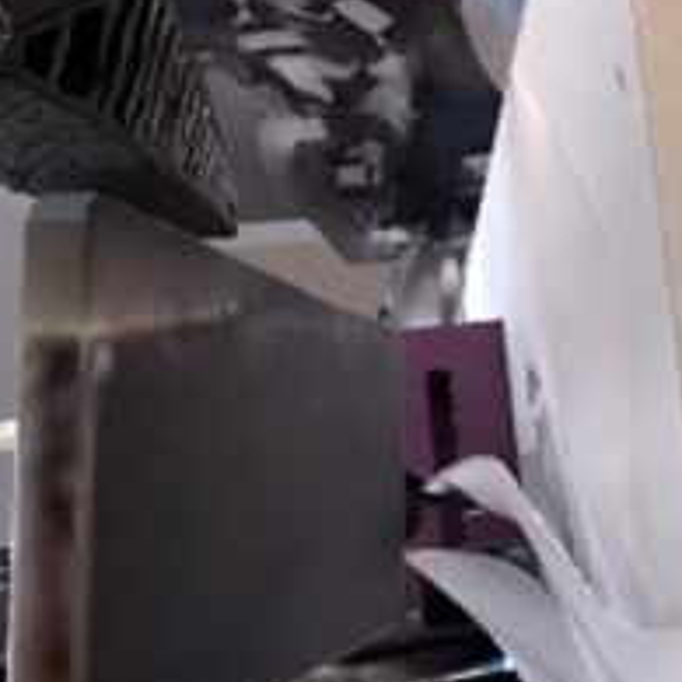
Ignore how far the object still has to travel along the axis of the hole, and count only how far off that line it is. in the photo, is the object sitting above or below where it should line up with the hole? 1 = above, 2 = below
2
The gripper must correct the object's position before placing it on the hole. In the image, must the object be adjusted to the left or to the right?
To the right
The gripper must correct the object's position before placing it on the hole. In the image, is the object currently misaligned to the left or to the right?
To the left
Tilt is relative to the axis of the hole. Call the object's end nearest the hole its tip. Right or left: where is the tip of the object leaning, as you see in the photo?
right
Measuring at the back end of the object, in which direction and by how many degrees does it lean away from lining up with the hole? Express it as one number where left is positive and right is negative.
+13°
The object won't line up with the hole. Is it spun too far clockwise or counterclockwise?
It's spun 6° too far clockwise.
